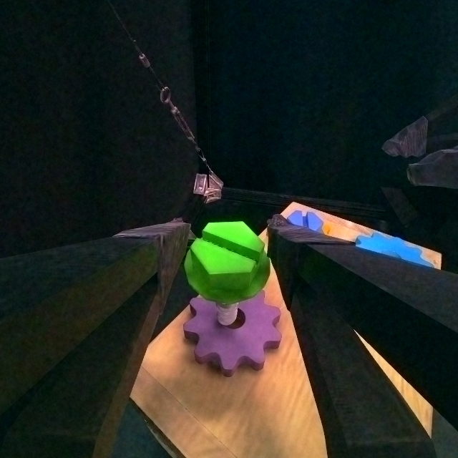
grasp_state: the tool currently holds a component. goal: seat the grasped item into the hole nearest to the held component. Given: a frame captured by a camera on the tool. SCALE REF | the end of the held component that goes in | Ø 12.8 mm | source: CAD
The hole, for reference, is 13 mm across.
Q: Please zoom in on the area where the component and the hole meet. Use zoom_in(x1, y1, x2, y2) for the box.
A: zoom_in(190, 210, 320, 340)
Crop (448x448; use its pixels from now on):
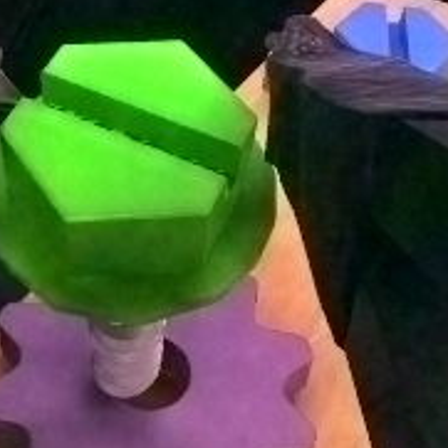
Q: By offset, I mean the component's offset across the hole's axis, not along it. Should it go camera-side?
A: No.
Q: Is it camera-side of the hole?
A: Yes.
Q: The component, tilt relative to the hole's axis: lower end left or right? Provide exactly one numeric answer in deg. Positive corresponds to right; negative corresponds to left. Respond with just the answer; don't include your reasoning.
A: 0
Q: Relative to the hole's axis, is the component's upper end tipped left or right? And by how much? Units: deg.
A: 0 degrees
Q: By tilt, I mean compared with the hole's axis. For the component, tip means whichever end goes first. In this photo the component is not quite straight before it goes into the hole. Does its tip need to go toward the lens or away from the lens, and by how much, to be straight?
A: Toward the lens, 10°
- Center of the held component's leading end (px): (125, 364)
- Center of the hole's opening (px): (148, 370)
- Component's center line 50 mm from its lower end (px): (128, 179)
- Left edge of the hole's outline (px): (106, 368)
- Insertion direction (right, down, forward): [-0.02, 0.79, 0.61]
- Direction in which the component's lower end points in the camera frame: [-0.01, 0.68, 0.74]
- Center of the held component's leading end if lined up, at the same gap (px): (149, 358)
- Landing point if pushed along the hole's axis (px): (124, 376)
